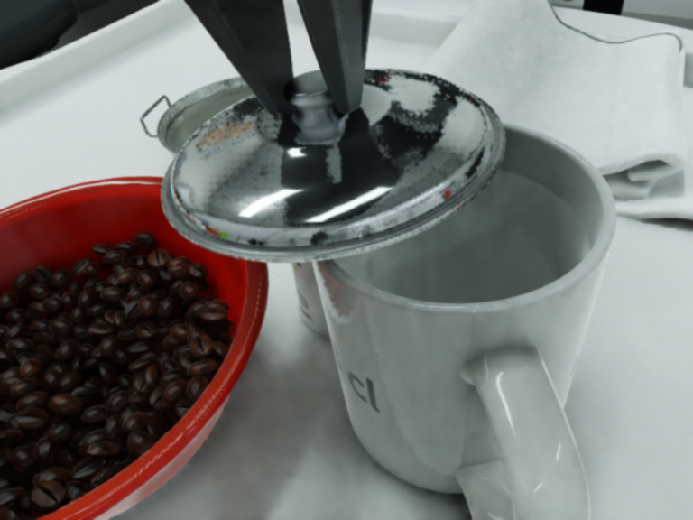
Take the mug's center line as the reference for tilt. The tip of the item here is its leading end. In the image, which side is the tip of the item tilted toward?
Right
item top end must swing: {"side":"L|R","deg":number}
{"side":"R","deg":3}
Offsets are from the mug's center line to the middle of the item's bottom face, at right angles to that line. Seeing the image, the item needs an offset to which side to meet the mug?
The right
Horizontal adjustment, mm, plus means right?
33.0 mm
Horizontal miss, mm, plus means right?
-33.0 mm
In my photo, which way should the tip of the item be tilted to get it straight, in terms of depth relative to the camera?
Away from the camera
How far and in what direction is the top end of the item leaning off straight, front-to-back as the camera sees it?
4° away from the camera
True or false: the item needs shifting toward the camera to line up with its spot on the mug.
True
